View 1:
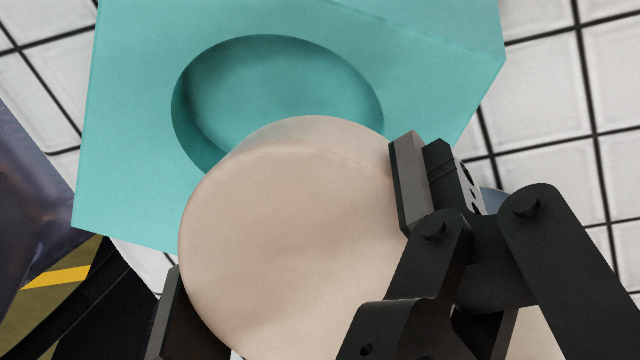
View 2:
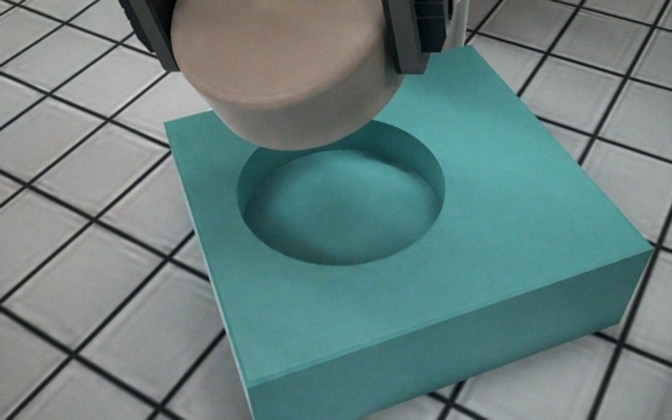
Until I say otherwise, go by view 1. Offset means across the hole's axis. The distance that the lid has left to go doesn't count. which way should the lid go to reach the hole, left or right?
left

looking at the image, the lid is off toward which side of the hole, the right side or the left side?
the right side

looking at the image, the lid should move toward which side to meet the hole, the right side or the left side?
the left side

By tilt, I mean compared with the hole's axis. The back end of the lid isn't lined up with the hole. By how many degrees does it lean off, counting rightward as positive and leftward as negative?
-9°

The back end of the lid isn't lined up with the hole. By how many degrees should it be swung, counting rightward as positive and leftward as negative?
+9°

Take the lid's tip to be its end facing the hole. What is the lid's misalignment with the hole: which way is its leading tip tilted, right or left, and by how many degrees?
Right, 9 degrees

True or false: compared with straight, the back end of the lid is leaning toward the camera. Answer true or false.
true
